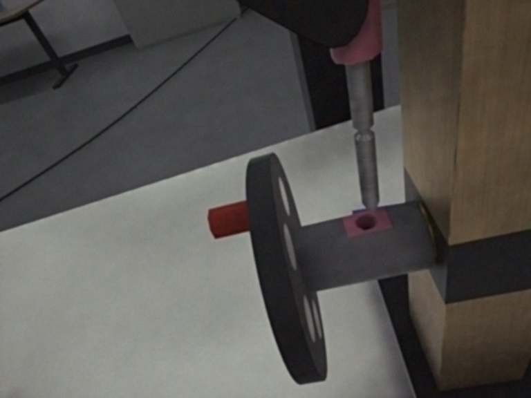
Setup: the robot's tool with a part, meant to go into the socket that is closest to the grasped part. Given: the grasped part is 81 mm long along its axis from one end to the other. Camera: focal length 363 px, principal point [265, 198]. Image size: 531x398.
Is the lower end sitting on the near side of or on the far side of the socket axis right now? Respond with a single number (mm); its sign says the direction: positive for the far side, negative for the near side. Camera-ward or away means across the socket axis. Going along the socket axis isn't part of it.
-3
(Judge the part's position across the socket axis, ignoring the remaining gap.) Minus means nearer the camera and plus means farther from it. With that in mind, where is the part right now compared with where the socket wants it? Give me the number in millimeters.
-3 mm
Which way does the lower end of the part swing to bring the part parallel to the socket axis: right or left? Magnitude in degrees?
1° right
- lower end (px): [371, 208]
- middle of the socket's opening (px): [366, 221]
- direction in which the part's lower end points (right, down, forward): [0.25, 0.73, 0.64]
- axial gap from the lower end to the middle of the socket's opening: 9 mm
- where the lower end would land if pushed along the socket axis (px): [373, 226]
